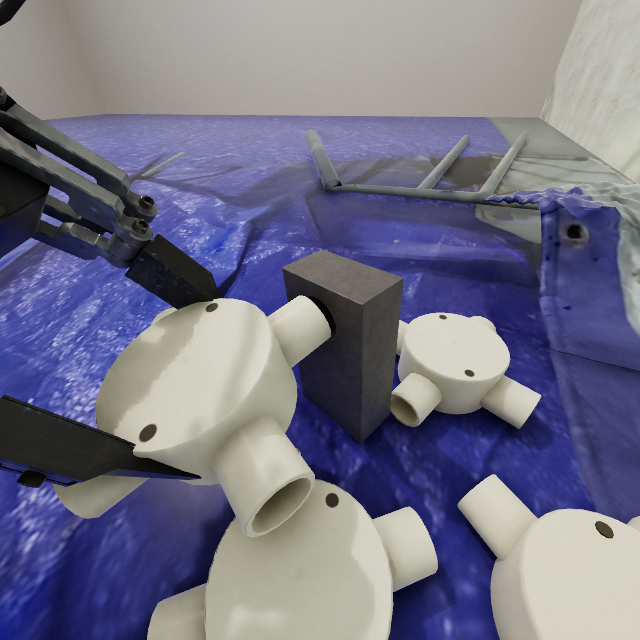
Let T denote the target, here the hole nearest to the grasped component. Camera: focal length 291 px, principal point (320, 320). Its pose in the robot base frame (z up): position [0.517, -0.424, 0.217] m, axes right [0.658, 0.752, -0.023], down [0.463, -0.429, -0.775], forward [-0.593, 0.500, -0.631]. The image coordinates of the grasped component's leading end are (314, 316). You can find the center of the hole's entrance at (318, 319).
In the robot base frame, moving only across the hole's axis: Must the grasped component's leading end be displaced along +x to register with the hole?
No

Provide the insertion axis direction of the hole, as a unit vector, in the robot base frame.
[-0.04, 1.00, 0.00]

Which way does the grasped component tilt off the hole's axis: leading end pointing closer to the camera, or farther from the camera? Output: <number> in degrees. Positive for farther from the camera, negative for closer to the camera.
-13.1

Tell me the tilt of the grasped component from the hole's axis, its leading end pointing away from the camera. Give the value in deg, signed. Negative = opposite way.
-13.1

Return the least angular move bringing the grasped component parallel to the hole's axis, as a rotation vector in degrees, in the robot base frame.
[-13, 0, 5]

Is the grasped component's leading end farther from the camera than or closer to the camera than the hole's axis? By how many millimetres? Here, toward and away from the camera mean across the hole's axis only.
6.6 mm closer

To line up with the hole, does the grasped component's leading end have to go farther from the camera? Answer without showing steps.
Yes

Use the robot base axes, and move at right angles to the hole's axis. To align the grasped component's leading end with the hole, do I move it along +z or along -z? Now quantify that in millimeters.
6.1 mm -z

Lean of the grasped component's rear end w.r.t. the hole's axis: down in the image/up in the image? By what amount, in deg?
5.0° down

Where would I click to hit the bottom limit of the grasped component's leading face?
(329, 337)

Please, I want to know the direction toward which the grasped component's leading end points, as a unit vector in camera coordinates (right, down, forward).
[0.76, -0.57, 0.31]

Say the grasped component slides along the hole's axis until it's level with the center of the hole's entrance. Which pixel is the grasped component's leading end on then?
(322, 312)
